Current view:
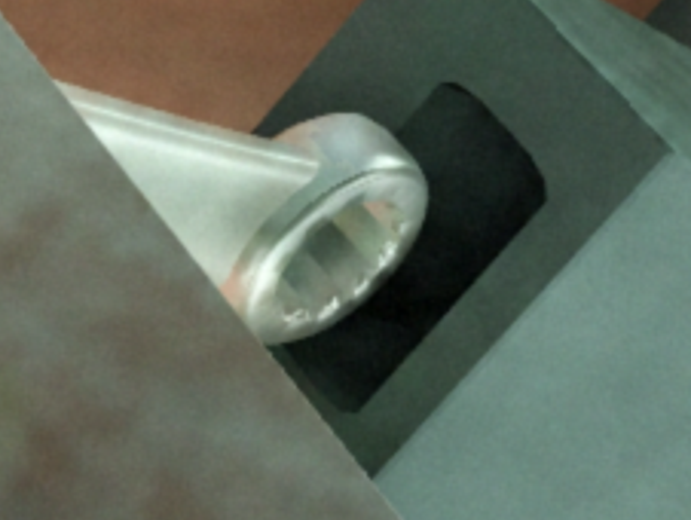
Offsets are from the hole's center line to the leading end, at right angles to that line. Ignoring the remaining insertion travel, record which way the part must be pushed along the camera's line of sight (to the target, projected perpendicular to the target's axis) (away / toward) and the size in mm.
Toward, 1.0 mm
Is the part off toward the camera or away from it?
away
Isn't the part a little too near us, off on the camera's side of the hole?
No
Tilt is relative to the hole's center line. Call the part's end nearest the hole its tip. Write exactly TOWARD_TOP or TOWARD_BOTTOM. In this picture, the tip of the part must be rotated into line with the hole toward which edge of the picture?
TOWARD_BOTTOM
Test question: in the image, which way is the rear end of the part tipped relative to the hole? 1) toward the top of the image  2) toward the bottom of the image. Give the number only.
2
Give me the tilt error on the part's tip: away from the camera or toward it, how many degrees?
Away from the camera, 5°
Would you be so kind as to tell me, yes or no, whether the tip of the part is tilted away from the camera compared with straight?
Yes
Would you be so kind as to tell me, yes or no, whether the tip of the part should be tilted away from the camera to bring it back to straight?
No
